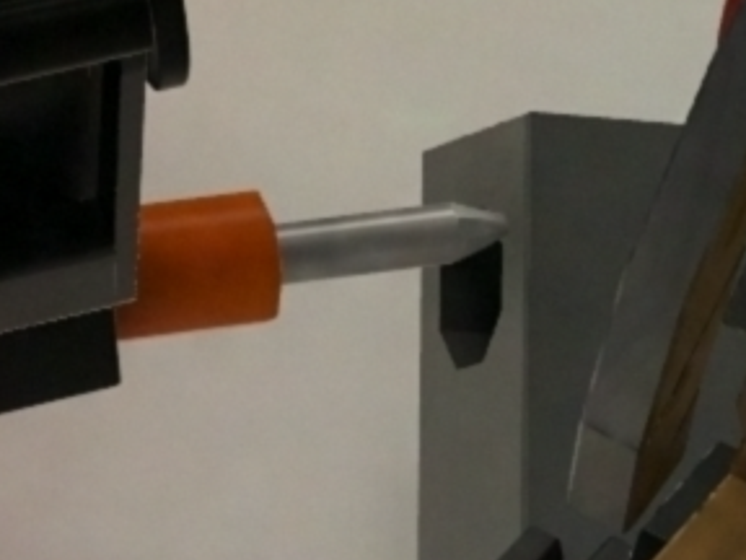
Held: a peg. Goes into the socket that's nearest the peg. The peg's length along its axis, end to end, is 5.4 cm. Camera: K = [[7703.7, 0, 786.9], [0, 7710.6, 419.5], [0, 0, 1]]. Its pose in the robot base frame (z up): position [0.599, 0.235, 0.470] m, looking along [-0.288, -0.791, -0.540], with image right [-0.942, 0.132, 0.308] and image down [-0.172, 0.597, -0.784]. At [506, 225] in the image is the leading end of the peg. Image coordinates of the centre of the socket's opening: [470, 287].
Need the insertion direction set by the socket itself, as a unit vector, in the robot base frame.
[-0.98, -0.18, 0.00]

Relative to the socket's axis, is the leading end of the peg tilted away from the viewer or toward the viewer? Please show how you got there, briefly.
If it were straight, the peg would be seen about 67° from end-on
It's seen about 72° from end-on
Its back end leans 72 - 67 = 5° away from the viewer, so its leading end points toward the viewer
Answer: Toward

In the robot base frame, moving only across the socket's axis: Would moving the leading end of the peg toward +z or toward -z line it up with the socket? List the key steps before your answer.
Move toward the bottom of the picture ≈ 6.6 mm, along [-0.11, 0.57, -0.81]
Move away from the viewer ≈ 10.3 mm, along [0.15, -0.80, -0.58]
z: 6.6 × -0.81 + 10.3 × -0.58 = -11.3 mm
Answer: -z

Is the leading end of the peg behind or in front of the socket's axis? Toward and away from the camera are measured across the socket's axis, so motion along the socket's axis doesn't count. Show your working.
Leading end at [506, 225], socket at [470, 287]
Gap along the axis ≈ 0.9 mm
Pushed straight in, it lands at [514, 226]
Its miss has a component of 39.6 px toward the viewer
Scale that way ≈ 3.84 px/mm
Offset = 39.6 / 3.84 = 10.3 mm
Answer: In front

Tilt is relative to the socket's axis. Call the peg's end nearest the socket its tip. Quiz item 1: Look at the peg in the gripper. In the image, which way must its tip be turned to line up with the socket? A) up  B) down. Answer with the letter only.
B

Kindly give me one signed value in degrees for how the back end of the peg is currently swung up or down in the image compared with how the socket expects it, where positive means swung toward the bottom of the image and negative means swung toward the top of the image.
+11°

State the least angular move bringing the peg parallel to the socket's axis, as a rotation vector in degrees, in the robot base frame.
[2, -12, -3]

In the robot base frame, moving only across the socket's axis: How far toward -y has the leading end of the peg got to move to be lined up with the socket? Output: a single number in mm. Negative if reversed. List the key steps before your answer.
Move toward the bottom of the picture ≈ 6.6 mm, along [-0.11, 0.57, -0.81]
Move away from the viewer ≈ 10.3 mm, along [0.15, -0.80, -0.58]
y: 6.6 × 0.57 + 10.3 × -0.8 = -4.5 mm
Answer: +4.5
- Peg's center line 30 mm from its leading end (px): [224, 261]
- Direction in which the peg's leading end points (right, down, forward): [0.93, -0.13, 0.34]
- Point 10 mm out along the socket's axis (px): [380, 281]
